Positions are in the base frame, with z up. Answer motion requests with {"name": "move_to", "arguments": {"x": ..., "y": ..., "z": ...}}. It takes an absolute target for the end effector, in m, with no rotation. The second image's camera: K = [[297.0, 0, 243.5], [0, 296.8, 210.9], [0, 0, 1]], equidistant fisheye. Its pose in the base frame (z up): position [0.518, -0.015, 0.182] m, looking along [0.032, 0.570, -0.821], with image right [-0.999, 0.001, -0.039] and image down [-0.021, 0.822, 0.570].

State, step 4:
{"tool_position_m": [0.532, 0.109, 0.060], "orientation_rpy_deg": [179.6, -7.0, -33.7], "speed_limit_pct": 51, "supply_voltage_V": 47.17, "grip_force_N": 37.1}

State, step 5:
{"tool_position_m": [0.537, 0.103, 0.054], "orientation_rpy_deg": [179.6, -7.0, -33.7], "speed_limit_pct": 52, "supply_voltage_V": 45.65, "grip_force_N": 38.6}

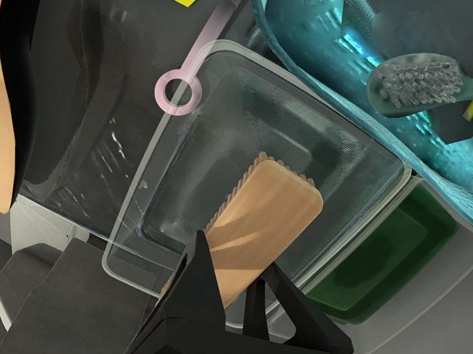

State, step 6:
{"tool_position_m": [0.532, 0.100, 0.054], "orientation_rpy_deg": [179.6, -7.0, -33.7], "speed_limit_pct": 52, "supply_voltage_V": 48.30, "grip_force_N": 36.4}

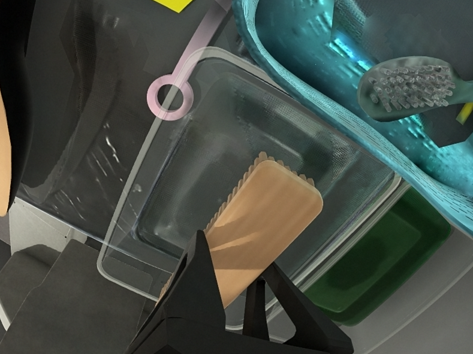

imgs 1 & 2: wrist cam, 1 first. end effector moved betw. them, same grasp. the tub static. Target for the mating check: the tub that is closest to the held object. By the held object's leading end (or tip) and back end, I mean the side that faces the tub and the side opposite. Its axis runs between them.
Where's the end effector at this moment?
[0.532, 0.100, 0.054]

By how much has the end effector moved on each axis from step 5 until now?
[-0.005, -0.003, 0.000]

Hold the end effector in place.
{"name": "move_to", "arguments": {"x": 0.532, "y": 0.100, "z": 0.054}}

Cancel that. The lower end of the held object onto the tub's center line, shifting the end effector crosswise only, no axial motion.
{"name": "move_to", "arguments": {"x": 0.532, "y": 0.093, "z": 0.054}}

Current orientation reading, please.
[179.6, -7.0, -33.7]
